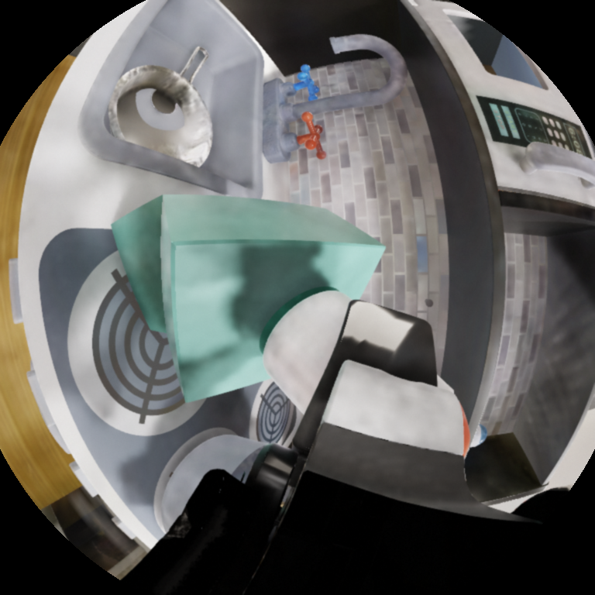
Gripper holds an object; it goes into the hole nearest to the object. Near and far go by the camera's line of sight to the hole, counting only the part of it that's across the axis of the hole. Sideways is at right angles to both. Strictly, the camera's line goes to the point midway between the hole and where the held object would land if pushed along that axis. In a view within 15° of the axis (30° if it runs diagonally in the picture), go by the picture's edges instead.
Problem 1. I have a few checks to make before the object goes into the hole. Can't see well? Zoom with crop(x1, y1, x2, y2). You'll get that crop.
crop(200, 210, 420, 430)
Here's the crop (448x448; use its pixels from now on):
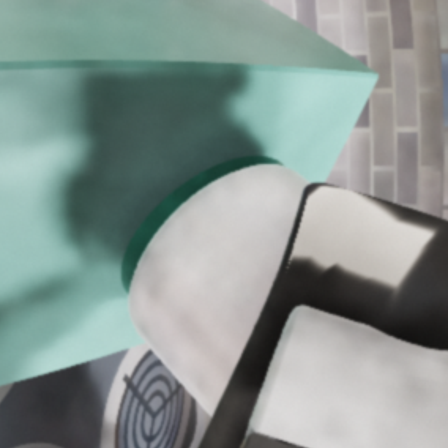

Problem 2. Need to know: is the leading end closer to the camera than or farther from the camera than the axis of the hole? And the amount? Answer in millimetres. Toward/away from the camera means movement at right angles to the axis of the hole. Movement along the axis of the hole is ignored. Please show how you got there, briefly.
Leading end at (219, 254), hole at (212, 238)
Gap along the axis ≈ 9.5 mm
Pushed straight in, it lands at (189, 216)
Its miss has a component of 31.6 px closer to the camera
Scale that way ≈ 2.88 px/mm
Offset = 31.6 / 2.88 = 11.0 mm
Answer: 11.0 mm closer

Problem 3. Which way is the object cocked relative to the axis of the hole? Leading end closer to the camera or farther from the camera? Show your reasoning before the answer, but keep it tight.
If it were straight, the object would be seen about 62° from end-on
It's seen about 59° from end-on
Its rear end leans 62 - 59 = 3° closer to the camera, so its leading end points farther from the camera
Answer: Farther

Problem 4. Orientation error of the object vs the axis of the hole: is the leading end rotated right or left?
Left
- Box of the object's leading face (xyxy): [123, 159, 299, 333]
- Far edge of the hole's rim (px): (238, 271)
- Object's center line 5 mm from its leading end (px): (239, 274)
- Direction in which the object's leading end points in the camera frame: [-0.58, -0.52, 0.63]
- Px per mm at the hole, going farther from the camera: 2.6
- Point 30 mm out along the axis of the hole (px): (311, 359)
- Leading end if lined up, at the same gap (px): (241, 273)
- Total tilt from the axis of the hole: 7°
